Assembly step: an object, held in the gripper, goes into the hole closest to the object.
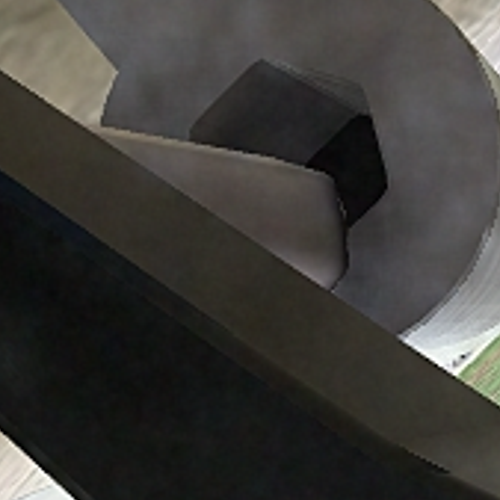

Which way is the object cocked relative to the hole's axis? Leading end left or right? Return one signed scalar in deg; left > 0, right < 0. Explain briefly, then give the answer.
Leading end at (287, 243)
10 mm back along its center line: (179, 230)
If it were straight, that would be at (240, 236)
The difference has a component of 65.4 px left
At about 17.01 px/mm, that's 65.4 / 17.01 = 3.8 mm
Its back end leans asin(3.8 / 10) = 22° that way, so its leading end points right
So: -22
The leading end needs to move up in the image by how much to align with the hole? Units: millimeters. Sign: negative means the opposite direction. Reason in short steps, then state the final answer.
Leading end at (287, 243), hole at (285, 158)
Gap along the axis ≈ 3.8 mm
Pushed straight in, it lands at (302, 245)
Its miss has a component of 87.3 px down in the image
Scale that way ≈ 15.45 px/mm
Offset = 87.3 / 15.45 = 5.7 mm
So: +5.7
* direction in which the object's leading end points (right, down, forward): [0.73, 0.12, 0.67]
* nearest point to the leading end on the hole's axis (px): (269, 153)
